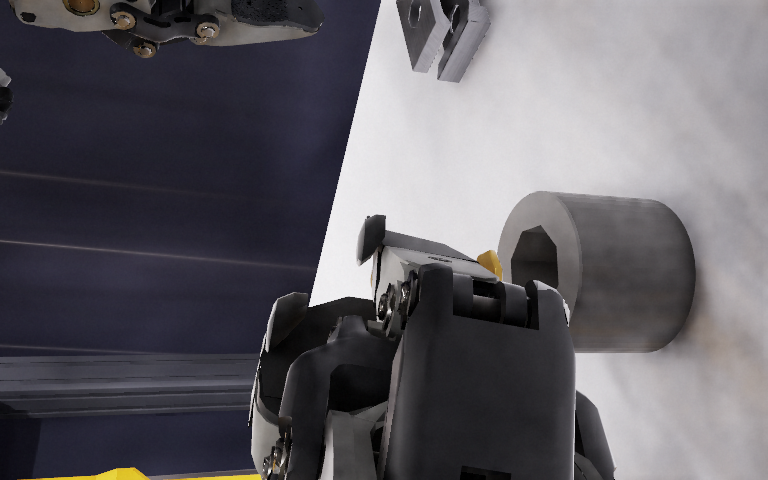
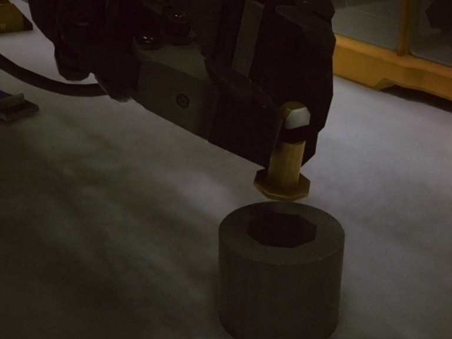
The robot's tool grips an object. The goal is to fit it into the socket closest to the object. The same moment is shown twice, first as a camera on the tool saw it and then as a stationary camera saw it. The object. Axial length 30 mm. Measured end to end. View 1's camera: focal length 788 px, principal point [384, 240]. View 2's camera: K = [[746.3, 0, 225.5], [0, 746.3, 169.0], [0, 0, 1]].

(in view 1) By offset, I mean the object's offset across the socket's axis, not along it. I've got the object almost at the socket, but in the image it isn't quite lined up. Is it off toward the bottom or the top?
bottom
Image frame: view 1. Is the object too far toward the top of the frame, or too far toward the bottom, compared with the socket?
Too far toward the bottom
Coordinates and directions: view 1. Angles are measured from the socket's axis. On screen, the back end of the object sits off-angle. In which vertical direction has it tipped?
Up
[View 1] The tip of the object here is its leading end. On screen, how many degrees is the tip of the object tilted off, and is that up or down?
5°, down
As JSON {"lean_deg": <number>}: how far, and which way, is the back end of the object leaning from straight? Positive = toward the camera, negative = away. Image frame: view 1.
{"lean_deg": -8}
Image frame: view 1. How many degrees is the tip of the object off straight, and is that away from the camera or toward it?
8°, toward the camera
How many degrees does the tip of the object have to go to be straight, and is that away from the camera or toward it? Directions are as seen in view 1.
8°, away from the camera
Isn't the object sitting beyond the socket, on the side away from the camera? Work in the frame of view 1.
No
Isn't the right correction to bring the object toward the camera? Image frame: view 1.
No
